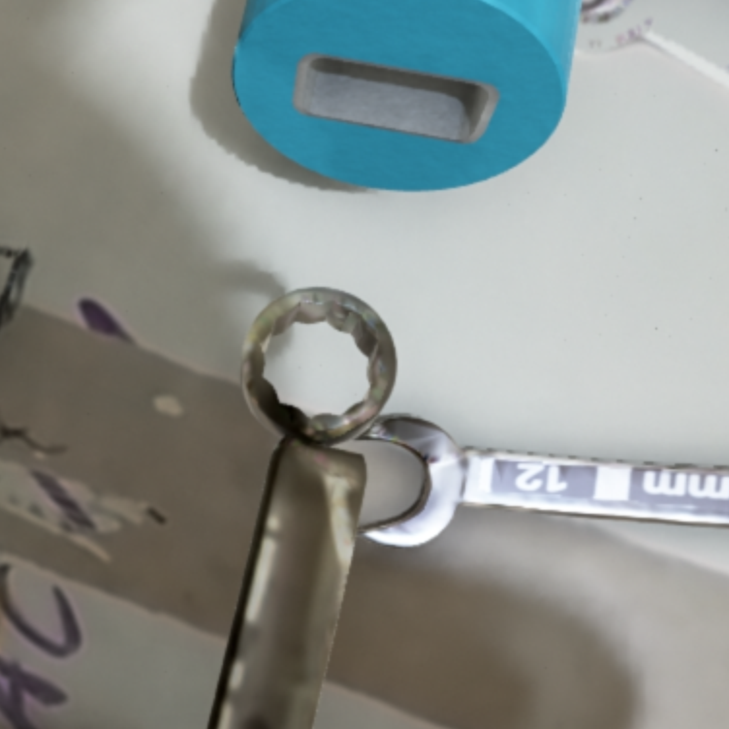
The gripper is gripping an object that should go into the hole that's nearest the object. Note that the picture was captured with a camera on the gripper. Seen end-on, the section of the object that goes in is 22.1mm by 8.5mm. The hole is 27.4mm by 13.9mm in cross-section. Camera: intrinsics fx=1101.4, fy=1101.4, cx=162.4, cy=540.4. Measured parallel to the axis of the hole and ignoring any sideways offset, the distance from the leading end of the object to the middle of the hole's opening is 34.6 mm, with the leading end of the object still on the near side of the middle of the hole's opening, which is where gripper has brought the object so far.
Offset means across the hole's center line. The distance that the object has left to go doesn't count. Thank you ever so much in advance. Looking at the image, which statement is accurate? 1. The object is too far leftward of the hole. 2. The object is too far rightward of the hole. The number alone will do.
1
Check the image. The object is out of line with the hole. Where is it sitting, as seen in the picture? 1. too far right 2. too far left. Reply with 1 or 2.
2
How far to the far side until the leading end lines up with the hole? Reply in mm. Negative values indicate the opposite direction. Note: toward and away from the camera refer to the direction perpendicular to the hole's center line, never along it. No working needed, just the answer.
2.0
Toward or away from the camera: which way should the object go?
Away from the camera
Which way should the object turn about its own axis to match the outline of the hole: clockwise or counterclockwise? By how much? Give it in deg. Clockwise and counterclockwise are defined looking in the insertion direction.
counterclockwise, 1.6°
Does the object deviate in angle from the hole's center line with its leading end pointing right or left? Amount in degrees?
right, 0.5°
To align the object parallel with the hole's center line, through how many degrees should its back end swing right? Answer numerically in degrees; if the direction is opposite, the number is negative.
0.5
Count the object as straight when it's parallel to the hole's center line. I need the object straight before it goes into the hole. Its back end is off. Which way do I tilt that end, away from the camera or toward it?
Toward the camera.
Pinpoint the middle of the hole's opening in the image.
(392, 100)
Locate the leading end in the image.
(331, 294)
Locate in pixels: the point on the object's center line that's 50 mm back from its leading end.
(260, 631)
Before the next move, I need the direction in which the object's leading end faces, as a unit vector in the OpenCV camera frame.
[0.22, -0.97, 0.14]
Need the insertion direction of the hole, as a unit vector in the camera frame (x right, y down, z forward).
[0.22, -0.95, 0.22]
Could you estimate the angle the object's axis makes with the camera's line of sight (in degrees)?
67.9°
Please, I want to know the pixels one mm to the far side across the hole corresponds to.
4.2
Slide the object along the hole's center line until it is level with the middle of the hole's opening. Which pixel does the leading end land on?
(372, 88)
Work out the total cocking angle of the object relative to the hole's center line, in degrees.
4.4°
